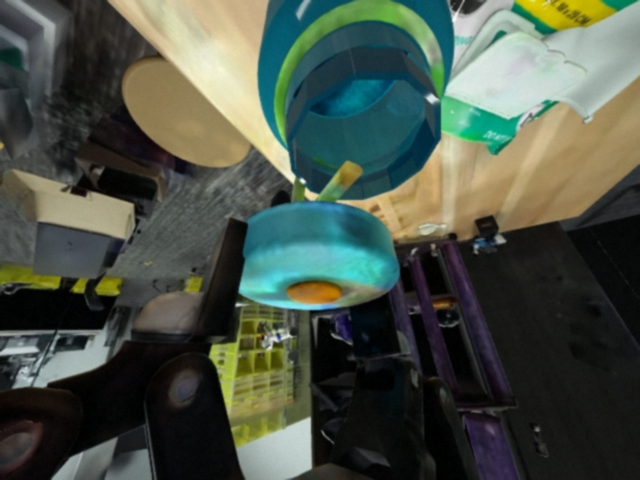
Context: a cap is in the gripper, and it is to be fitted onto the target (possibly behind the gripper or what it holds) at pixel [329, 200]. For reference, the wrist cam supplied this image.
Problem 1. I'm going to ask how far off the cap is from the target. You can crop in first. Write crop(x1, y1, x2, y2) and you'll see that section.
crop(130, 120, 410, 400)
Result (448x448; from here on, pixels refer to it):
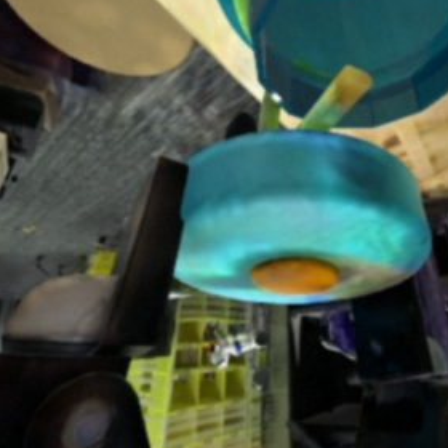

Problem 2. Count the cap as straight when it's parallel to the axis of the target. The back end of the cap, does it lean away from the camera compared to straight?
No

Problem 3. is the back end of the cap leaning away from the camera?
no

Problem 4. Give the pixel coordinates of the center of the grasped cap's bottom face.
(294, 212)

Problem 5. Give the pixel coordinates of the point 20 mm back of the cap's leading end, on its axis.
(296, 280)

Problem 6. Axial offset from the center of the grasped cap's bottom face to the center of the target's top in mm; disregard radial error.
28.6 mm

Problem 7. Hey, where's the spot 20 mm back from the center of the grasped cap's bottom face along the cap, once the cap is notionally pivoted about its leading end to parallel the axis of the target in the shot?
(296, 283)

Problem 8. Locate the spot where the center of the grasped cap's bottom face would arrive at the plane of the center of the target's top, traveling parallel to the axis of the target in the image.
(292, 131)

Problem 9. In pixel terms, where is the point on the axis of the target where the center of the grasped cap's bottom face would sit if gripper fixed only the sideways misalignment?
(325, 209)

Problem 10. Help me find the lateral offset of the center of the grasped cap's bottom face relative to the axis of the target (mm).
8.9 mm
